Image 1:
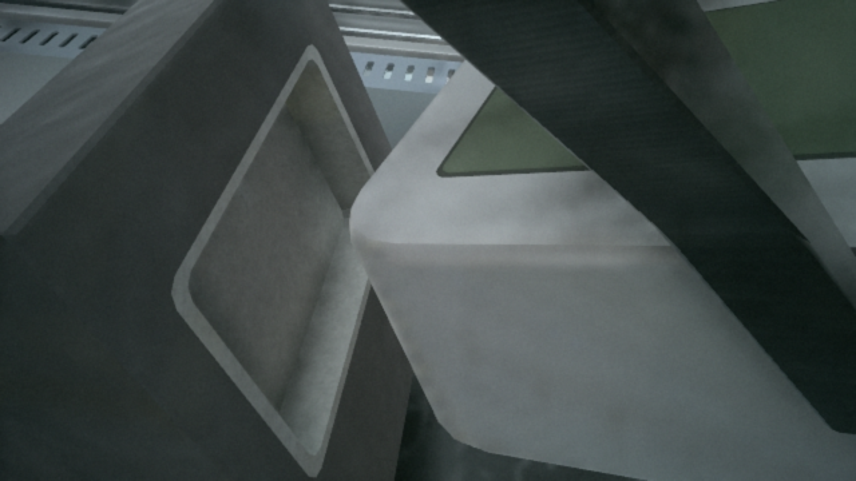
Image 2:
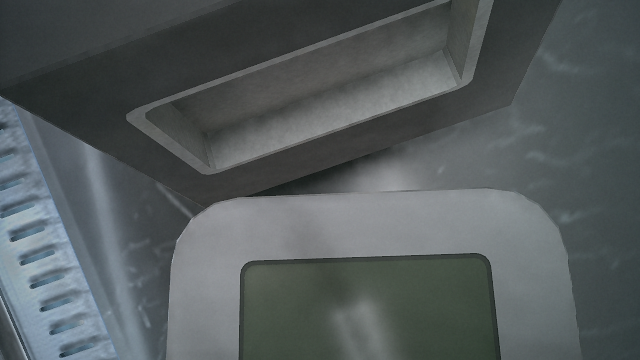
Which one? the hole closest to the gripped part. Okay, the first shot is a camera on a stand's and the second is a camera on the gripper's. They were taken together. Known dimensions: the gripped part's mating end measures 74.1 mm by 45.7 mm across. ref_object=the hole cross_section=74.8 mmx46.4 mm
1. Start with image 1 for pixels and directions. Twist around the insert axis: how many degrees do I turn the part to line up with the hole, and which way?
4°, counterclockwise

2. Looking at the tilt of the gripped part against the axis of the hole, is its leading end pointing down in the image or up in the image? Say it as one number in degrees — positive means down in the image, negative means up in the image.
-8

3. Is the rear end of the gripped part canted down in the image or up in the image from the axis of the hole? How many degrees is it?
Down, 8°

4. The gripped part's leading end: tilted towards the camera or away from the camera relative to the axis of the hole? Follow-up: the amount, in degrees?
Away, 13°

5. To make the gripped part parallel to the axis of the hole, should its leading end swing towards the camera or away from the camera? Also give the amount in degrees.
Towards, 13°
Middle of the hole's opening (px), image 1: [314, 237]
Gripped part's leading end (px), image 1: [457, 212]
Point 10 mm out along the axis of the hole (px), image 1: [358, 229]
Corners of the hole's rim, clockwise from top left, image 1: [312, 53], [386, 210], [316, 463], [181, 287]
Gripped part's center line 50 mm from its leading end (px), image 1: [742, 206]
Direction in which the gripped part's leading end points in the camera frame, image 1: [-0.86, 0.00, 0.51]
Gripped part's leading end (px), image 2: [361, 213]
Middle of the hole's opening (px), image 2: [323, 97]
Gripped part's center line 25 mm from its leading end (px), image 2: [366, 325]
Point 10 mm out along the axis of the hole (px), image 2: [335, 133]
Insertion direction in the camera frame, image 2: [-0.29, -0.91, 0.28]
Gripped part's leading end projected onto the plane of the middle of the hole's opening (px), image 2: [322, 97]
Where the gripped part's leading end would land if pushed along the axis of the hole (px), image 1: [314, 239]
